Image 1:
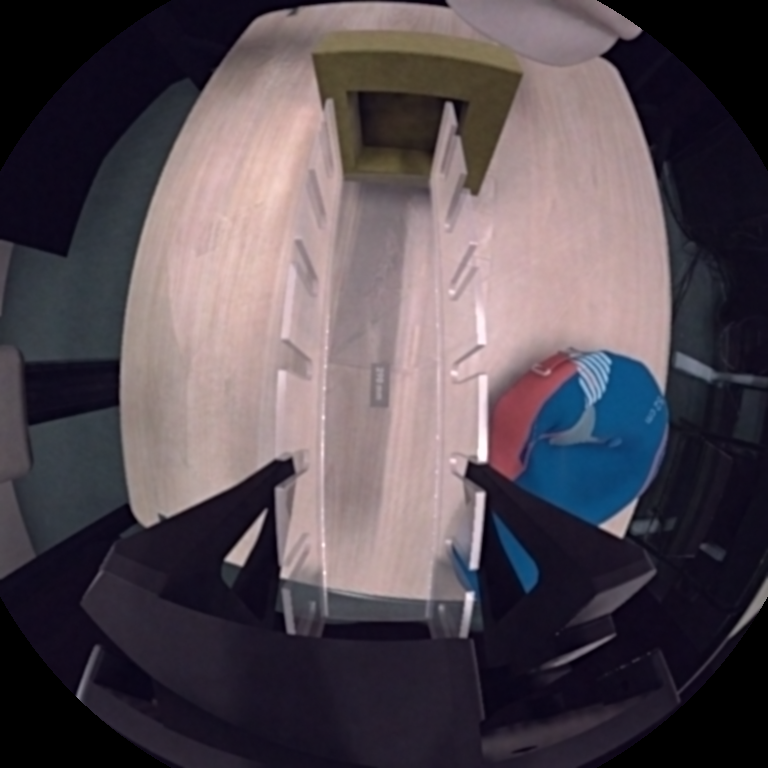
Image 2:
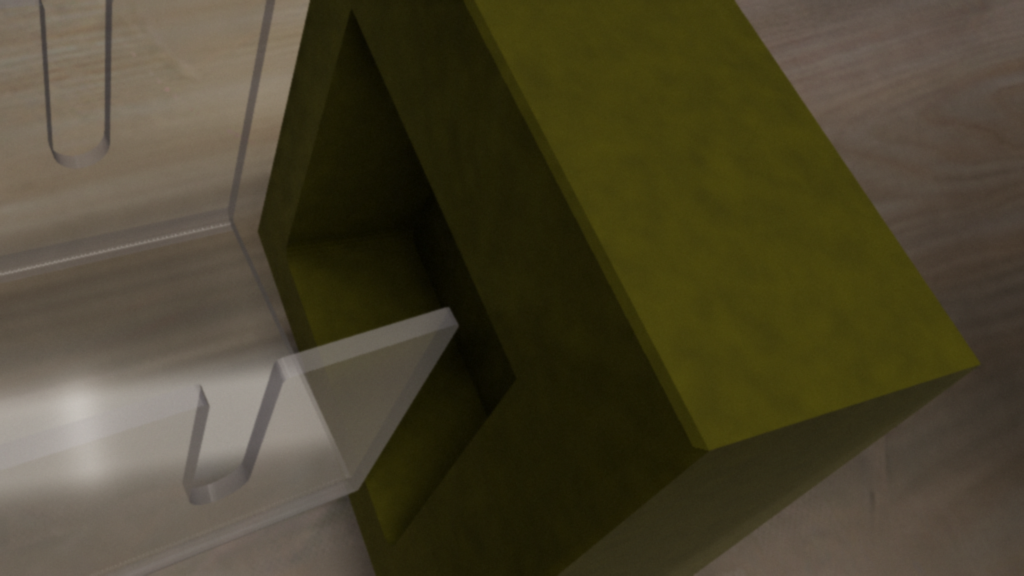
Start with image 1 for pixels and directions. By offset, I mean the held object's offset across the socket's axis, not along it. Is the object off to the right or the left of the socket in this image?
The left

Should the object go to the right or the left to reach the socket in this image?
The right

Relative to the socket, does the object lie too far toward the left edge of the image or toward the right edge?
It lies too far toward the left edge.

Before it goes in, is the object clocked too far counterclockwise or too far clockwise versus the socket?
clockwise

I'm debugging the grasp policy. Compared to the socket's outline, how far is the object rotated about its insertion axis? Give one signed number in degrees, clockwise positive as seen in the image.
2°

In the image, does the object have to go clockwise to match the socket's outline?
No.

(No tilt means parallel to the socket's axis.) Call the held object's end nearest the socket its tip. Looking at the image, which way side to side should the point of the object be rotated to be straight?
Right
